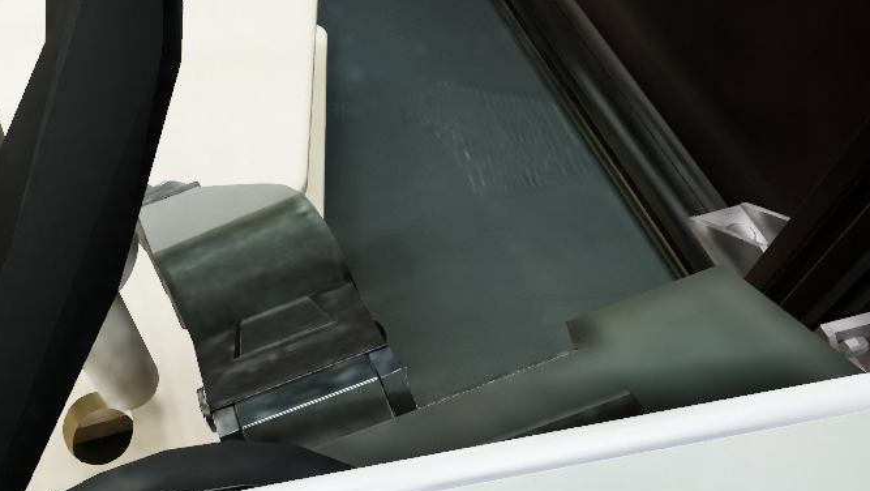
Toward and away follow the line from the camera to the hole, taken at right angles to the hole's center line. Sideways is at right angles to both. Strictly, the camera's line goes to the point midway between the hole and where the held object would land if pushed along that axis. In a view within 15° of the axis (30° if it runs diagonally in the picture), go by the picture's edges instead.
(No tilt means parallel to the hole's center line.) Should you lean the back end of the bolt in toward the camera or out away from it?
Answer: toward
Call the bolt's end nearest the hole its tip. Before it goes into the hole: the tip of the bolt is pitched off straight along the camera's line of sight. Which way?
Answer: Toward the lens
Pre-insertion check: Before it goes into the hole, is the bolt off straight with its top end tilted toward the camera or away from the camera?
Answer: Its top end is tilted 14° away from the camera.
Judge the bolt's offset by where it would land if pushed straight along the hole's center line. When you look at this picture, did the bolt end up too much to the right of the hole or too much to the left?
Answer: right
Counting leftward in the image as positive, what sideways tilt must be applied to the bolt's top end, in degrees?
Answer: -4°
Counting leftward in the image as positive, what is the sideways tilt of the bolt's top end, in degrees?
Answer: 4°
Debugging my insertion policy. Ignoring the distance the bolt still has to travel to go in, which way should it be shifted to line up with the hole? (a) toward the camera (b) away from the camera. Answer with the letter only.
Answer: a
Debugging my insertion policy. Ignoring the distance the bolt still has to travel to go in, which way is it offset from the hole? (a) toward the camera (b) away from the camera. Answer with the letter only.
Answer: b
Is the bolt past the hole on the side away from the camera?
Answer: Yes
